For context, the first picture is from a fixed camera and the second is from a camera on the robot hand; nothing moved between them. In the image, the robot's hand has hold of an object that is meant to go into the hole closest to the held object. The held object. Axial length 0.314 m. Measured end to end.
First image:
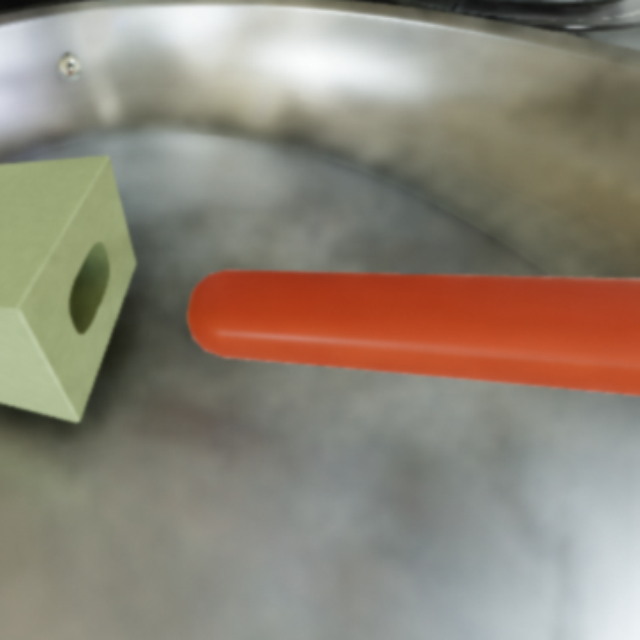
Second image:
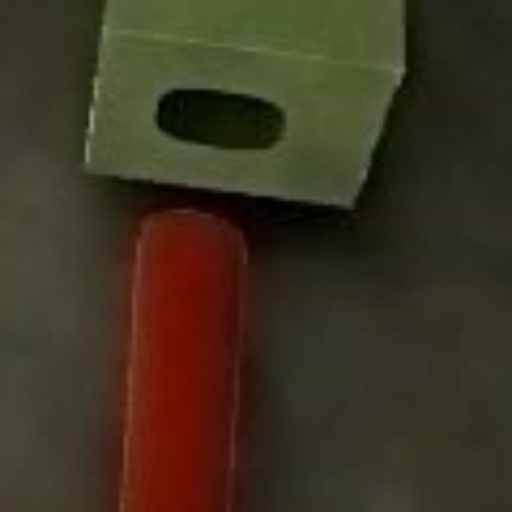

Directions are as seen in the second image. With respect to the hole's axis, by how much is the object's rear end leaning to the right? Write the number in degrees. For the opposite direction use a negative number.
+1
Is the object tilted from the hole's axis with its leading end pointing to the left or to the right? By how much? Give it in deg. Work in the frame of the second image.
Left, 1 degree
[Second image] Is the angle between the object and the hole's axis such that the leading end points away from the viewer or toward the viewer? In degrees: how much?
Away, 3 degrees
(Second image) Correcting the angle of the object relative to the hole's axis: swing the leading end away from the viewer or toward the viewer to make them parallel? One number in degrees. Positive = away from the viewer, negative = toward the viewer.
-3
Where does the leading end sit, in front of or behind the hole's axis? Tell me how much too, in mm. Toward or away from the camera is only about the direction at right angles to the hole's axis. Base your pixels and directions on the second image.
0 mm
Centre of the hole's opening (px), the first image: (91, 285)
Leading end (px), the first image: (191, 309)
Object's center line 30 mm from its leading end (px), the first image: (404, 321)
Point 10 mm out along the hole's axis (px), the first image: (137, 289)
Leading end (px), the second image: (193, 220)
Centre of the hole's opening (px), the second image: (220, 120)
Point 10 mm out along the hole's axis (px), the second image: (217, 167)
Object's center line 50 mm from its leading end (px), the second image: (175, 497)
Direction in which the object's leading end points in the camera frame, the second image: [0.09, -0.78, 0.62]
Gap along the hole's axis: 21 mm
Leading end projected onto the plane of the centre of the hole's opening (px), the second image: (201, 120)
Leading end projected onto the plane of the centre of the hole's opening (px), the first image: (87, 299)
